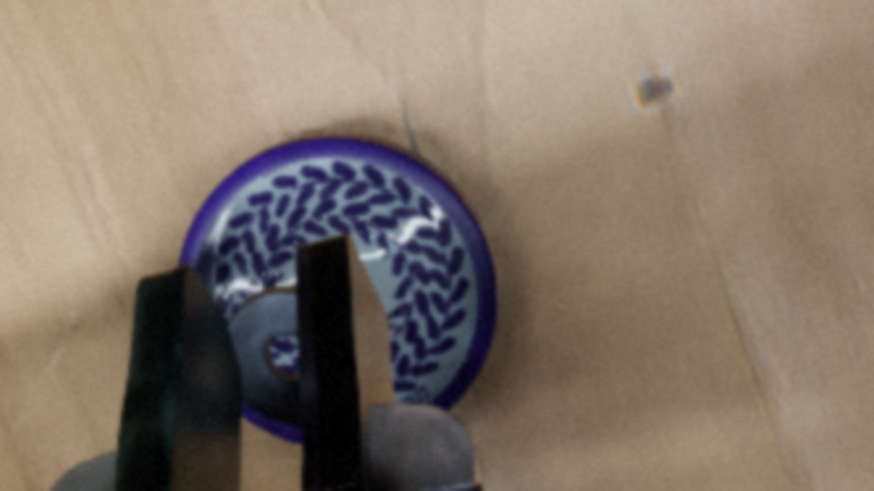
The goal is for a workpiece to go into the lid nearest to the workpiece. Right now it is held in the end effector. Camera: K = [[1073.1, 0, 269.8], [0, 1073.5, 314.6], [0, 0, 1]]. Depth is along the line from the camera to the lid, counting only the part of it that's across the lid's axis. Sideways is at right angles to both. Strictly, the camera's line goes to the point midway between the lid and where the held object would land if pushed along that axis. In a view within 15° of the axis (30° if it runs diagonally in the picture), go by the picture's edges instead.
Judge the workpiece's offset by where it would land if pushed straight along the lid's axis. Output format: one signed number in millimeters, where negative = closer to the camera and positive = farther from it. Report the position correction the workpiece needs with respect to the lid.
9

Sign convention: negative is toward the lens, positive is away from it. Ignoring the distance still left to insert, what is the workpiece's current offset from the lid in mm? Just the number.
-9
